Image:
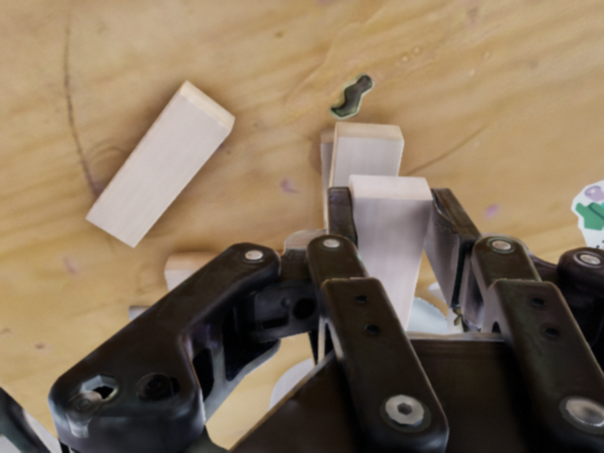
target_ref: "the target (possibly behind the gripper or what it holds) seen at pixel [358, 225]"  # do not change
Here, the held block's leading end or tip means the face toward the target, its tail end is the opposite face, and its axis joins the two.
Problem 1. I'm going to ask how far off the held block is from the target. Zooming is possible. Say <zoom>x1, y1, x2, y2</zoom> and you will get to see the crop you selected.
<zoom>250, 60, 590, 400</zoom>
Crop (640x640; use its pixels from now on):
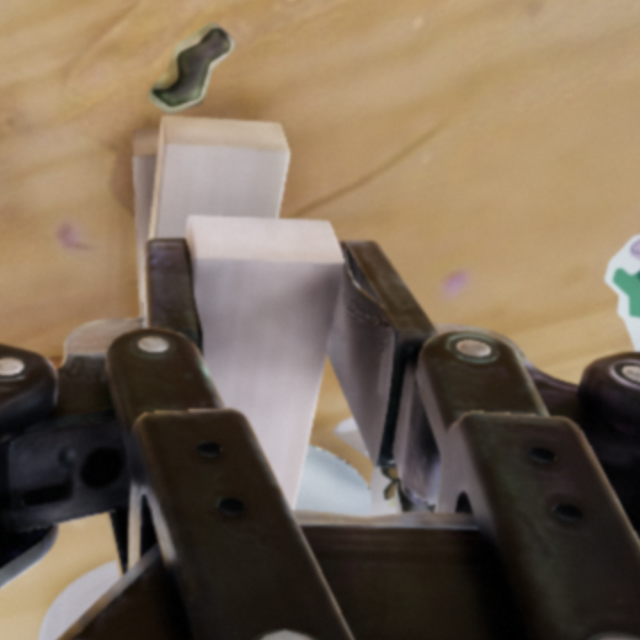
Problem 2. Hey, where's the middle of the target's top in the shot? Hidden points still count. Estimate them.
[203, 311]
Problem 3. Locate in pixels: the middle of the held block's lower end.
[233, 389]
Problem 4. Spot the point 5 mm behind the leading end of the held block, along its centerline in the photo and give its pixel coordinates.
[236, 406]
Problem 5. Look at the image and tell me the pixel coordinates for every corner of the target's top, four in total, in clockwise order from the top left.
[162, 141], [293, 150], [236, 448], [130, 442]
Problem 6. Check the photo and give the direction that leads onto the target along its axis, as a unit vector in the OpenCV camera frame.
[0.02, -0.56, 0.83]
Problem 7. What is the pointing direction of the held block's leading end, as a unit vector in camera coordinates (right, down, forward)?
[0.01, -0.56, 0.83]
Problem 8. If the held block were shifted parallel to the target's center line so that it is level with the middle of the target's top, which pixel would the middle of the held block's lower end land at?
[222, 316]
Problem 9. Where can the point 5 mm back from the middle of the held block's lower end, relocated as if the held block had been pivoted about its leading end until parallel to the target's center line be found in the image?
[236, 406]
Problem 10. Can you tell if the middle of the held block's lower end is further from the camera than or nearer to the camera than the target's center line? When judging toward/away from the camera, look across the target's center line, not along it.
further
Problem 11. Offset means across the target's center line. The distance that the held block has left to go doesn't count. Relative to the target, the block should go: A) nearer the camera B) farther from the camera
A
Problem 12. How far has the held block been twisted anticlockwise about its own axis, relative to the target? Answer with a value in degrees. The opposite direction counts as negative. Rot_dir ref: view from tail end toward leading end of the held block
1.4
